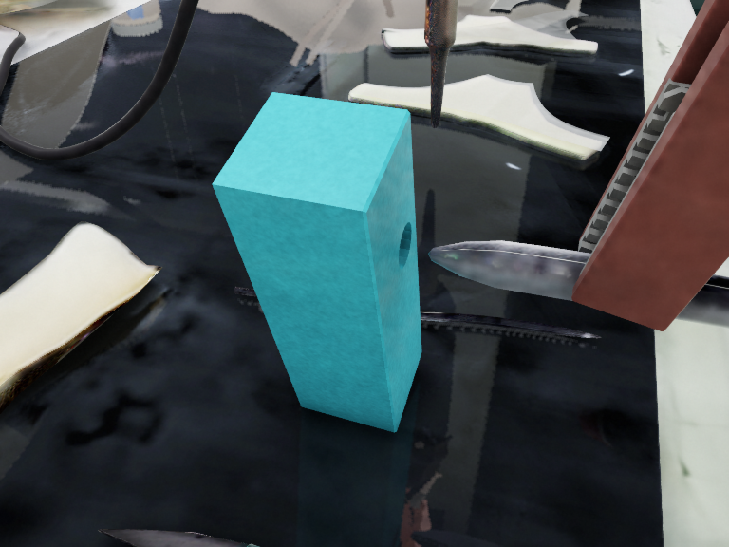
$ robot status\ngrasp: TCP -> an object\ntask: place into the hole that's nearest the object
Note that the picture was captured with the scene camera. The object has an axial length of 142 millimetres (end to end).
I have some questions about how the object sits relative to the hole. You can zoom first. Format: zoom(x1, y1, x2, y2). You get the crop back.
zoom(360, 120, 580, 340)
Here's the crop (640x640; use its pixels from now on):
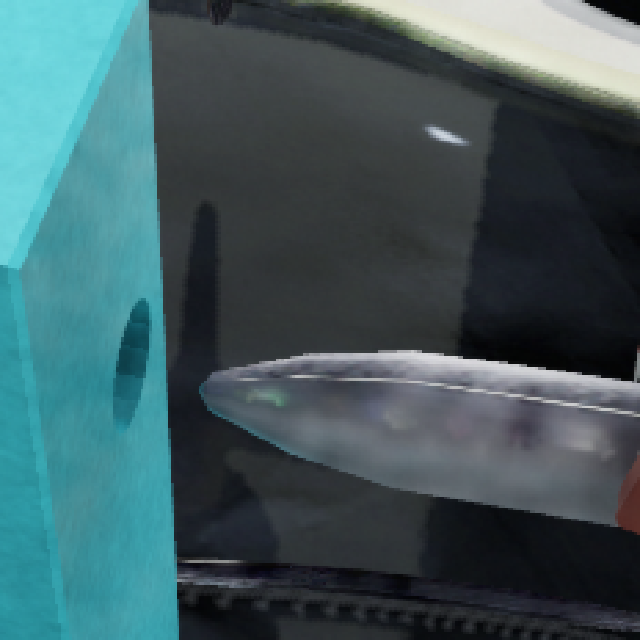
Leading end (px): (198, 388)
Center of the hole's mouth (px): (132, 366)
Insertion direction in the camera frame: [-0.94, -0.20, 0.27]
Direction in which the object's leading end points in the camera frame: [-0.95, -0.17, 0.27]
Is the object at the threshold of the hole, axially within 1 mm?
No
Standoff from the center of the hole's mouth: 0.0049 m
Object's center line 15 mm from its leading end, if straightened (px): (386, 425)
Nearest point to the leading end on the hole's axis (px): (192, 378)
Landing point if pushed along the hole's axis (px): (139, 377)
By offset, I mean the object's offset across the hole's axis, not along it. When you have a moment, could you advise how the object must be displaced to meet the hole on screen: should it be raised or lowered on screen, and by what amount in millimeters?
Raised, 0.7 mm
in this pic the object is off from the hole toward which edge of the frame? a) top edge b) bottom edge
b
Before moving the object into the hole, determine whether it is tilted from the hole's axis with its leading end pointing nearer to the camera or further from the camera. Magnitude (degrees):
0 degrees
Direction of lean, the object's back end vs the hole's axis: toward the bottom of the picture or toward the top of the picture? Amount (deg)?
1 degree up
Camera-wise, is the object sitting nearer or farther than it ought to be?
farther
